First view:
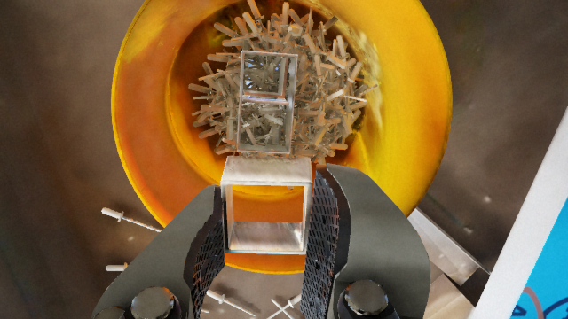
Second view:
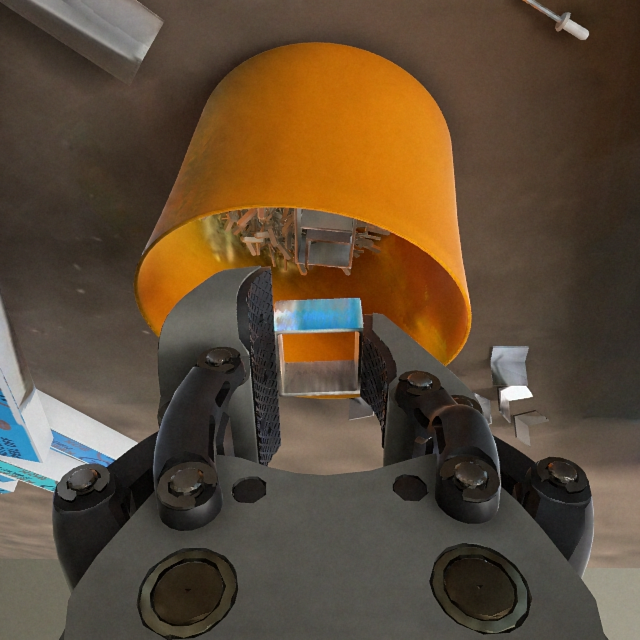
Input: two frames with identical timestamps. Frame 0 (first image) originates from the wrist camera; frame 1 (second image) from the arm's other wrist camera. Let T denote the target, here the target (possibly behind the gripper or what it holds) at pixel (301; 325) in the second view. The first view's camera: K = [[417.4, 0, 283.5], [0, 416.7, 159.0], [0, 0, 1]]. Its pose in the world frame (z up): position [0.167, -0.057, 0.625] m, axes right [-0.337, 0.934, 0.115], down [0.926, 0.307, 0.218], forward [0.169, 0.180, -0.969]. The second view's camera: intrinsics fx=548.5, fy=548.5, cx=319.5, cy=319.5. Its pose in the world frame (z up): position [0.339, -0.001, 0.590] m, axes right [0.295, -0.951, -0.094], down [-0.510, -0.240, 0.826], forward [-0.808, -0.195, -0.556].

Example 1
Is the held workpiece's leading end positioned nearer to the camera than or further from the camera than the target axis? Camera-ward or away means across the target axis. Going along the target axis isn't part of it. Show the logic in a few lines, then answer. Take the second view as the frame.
Leading end at x=318, y=333, target at x=301, y=325
Gap along the axis ≈ 16.6 mm
Pushed straight in, it lands at x=323, y=290
Its miss has a component of 37.3 px nearer to the camera
Scale that way ≈ 1.67 px/mm
Offset = 37.3 / 1.67 = 22.3 mm
Final answer: nearer

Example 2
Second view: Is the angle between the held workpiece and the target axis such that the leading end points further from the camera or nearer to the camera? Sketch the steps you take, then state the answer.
If it were straight, the held workpiece would be seen about 58° from end-on
It's seen about 40° from end-on
Its tail end leans 58 - 40 = 18° nearer to the camera, so its leading end points further from the camera
Final answer: further

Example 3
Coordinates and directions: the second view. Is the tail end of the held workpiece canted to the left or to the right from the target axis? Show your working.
Leading end at x=318, y=333
10 mm back along its center line: x=319, y=355
If it were straight, that would be at x=315, y=361
The difference has a component of 2.8 px to the right
At about 3.37 px/mm, that's 2.8 / 3.37 = 0.8 mm
Its tail end leans asin(0.8 / 10) = 5° that way, so its leading end points to the left
Final answer: right

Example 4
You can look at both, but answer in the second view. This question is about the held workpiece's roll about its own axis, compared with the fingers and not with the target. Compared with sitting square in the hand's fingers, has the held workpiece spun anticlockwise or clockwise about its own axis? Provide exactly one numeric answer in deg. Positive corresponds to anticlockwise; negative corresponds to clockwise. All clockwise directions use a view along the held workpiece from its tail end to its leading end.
1

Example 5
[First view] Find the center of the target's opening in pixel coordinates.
x=289, y=118

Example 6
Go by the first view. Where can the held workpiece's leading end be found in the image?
x=268, y=192

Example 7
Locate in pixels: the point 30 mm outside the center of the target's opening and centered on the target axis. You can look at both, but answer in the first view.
x=303, y=131

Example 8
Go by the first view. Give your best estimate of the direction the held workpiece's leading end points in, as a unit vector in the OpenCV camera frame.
[0.01, -0.49, 0.87]

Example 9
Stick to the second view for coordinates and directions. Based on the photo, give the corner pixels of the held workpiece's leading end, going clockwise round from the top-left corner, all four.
x=274, y=300, x=360, y=298, x=358, y=363, x=280, y=365

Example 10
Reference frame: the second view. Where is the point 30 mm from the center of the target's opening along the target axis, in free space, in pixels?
x=290, y=401

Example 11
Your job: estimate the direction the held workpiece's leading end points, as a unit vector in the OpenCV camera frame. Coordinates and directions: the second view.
[-0.02, -0.63, 0.78]

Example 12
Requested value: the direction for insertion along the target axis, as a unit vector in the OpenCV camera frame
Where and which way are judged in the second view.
[0.09, -0.83, 0.56]

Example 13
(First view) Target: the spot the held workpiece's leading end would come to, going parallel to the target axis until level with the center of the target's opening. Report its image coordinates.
x=264, y=178

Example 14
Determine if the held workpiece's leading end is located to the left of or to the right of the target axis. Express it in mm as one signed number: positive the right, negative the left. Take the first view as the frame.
-8.9

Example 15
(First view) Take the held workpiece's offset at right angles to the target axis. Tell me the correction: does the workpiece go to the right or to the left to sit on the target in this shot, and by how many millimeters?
To the right, 8.9 millimeters
